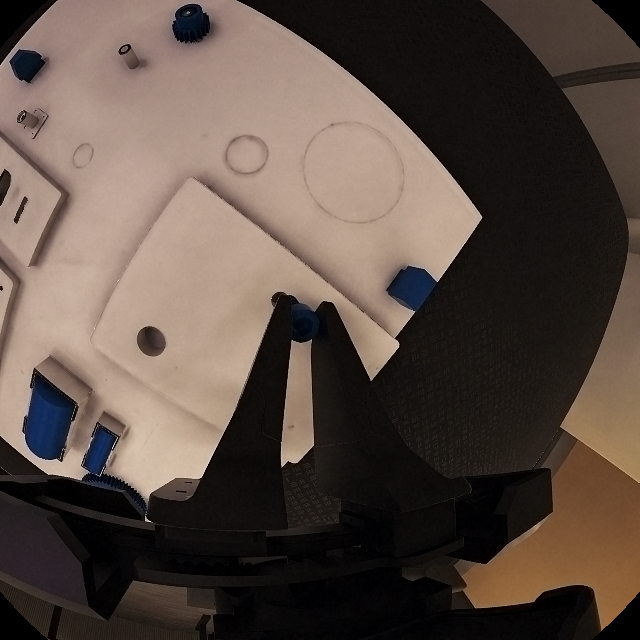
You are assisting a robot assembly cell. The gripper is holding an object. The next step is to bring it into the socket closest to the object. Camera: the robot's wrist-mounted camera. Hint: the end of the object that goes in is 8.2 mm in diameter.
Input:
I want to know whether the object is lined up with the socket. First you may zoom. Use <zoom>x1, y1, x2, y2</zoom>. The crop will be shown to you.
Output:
<zoom>240, 250, 340, 350</zoom>
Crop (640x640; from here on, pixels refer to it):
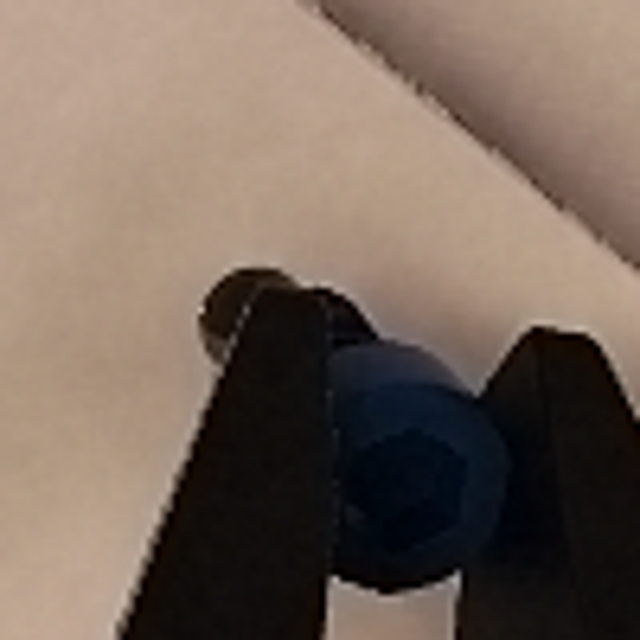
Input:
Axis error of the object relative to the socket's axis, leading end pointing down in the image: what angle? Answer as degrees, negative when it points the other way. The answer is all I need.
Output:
-5
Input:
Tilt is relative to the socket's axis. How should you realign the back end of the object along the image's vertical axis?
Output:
Tilt it up
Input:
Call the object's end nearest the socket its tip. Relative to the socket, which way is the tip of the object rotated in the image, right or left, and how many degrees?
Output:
Left, 3 degrees
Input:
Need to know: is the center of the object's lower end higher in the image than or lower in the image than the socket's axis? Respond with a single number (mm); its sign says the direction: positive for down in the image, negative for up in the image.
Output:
-2.7
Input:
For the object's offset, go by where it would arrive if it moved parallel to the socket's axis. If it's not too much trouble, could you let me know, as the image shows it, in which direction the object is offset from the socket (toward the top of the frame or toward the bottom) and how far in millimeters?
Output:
Toward the top of the frame, 2.7 mm
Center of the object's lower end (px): (308,342)
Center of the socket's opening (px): (256,323)
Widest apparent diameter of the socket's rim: 113 px
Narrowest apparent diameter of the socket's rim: 109 px
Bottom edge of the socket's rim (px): (258,379)
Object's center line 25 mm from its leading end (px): (393,472)
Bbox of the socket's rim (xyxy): [201, 268, 312, 378]
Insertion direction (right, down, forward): [-0.24, -0.27, 0.93]
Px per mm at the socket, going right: 12.5
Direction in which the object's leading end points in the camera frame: [-0.29, -0.35, 0.89]
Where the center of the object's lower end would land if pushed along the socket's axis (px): (275,289)
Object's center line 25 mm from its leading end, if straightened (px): (368,436)
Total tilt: 6 degrees
